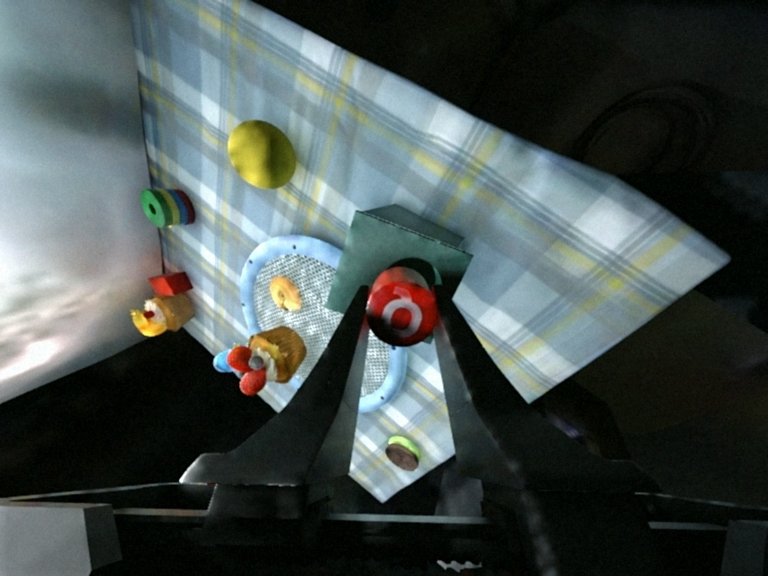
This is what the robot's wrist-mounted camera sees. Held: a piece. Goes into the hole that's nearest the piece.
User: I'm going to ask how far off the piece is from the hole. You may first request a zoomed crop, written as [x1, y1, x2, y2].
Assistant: [300, 210, 470, 380]
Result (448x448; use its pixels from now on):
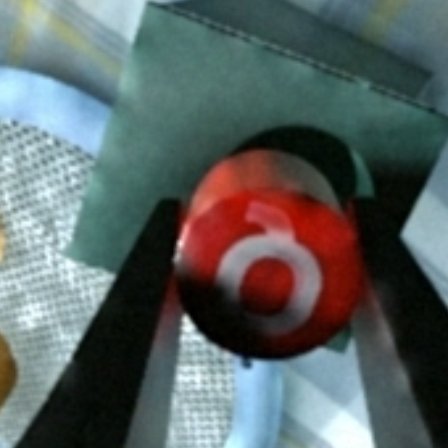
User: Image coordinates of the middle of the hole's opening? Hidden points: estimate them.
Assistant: (291, 205)
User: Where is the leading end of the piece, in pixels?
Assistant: (263, 221)
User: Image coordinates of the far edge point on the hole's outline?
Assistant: (307, 279)
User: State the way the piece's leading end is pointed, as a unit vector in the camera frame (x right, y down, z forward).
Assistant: [0.04, -0.29, 0.96]
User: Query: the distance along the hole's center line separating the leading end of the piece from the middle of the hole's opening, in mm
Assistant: 1.2 mm
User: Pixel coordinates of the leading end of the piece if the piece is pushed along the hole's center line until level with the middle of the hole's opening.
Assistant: (263, 219)
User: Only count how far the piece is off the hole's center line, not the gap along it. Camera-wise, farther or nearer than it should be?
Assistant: Farther
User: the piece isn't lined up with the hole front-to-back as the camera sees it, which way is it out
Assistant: back, away from the camera
